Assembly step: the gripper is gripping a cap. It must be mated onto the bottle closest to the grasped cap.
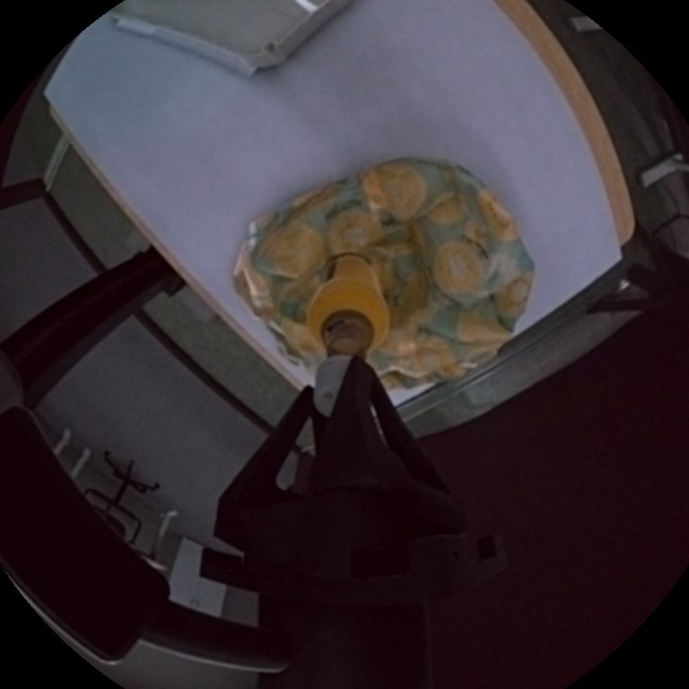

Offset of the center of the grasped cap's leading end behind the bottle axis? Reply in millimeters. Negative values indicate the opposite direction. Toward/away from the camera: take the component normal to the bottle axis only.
0.3
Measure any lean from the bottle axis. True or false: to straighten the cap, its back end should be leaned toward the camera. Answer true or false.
true
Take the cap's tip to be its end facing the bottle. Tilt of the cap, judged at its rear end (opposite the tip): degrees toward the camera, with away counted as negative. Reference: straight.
-8°
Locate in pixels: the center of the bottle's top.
(346, 353)
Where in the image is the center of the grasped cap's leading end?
(344, 375)
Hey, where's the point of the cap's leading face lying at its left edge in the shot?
(315, 374)
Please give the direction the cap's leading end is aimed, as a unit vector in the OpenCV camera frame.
[0.03, -0.65, 0.76]
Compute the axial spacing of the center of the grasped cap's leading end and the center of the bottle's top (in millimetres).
21.1
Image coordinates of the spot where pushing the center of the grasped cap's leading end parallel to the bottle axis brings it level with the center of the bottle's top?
(345, 353)
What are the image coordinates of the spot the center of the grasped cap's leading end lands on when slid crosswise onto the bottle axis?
(345, 375)
